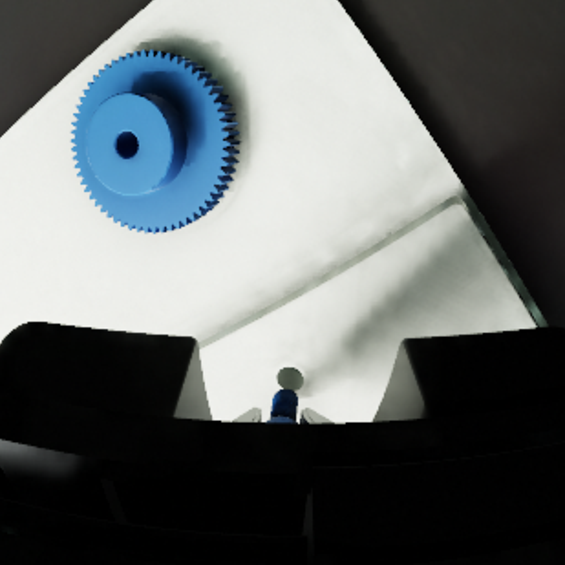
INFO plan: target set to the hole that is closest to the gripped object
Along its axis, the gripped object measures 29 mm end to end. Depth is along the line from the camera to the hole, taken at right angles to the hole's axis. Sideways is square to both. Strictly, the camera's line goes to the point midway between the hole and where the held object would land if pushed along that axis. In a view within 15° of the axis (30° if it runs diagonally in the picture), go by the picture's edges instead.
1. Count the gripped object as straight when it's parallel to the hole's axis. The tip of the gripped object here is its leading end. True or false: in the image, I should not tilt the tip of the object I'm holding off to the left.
True
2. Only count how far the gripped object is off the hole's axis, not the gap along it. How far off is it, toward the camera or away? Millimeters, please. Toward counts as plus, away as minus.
-5 mm
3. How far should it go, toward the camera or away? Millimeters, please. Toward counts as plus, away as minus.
+5 mm
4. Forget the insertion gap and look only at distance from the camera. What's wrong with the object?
Too far from the camera.
